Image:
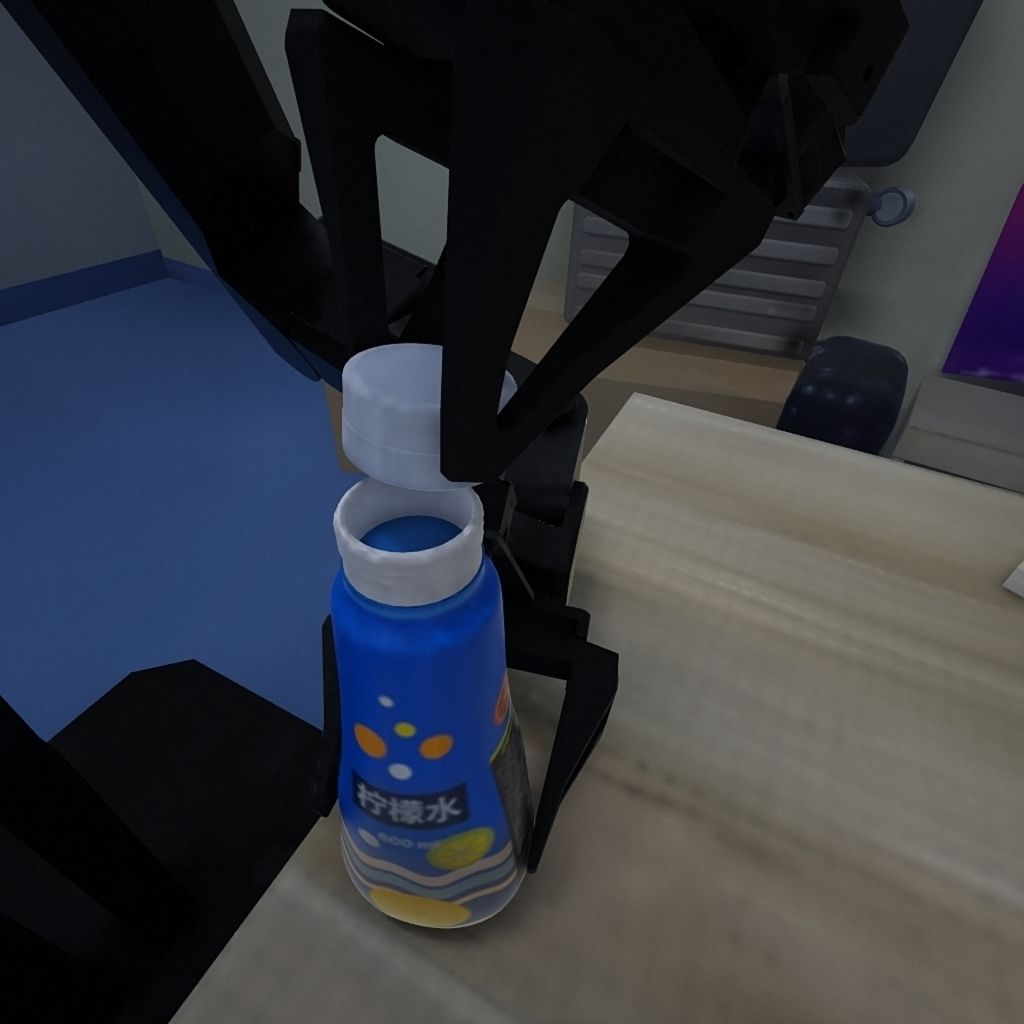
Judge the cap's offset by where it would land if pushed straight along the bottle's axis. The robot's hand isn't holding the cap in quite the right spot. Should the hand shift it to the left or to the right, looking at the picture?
It should shift it to the left.

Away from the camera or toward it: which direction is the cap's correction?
Toward the camera.

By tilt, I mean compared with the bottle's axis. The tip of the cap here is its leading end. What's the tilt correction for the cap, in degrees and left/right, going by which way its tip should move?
7° right

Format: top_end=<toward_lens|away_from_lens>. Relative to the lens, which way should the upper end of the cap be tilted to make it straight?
top_end=toward_lens

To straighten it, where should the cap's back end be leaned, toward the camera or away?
It should be leaned toward the camera.

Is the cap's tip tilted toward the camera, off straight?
Yes.
